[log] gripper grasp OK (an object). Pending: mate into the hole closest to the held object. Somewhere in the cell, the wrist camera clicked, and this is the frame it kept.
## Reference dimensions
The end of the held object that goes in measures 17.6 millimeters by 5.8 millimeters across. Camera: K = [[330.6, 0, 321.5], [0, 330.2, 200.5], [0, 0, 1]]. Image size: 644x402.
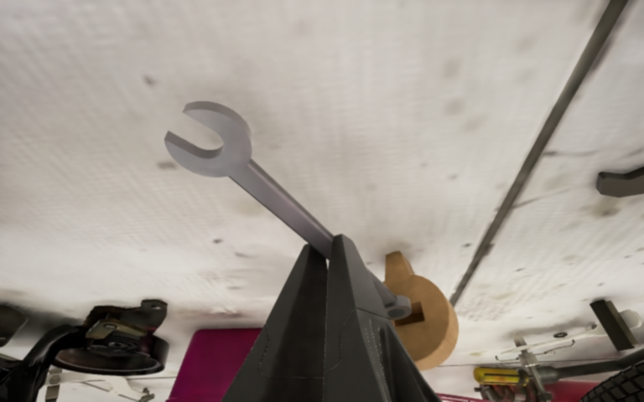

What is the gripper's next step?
Swing the object's back end 2.4° down in the image, pivoting on its leading end. Roll it 4.0° clockwise, as seen from its back end. Shift the object 2.2 mm up in the image. Then guide it straight in.
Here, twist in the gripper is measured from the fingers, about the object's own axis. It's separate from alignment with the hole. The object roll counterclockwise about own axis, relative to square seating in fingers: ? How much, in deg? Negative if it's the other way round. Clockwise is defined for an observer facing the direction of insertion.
8.7
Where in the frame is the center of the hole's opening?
(403, 315)
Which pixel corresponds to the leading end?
(400, 313)
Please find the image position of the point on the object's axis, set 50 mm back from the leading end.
(358, 276)
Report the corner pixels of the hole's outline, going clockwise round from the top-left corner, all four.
(383, 309), (420, 301), (424, 320), (386, 328)
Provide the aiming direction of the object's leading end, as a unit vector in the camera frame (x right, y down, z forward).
[0.54, 0.56, 0.62]
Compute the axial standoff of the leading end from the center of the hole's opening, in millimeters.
8.7 mm
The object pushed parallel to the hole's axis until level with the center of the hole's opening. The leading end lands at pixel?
(406, 318)
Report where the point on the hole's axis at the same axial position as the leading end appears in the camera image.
(398, 310)
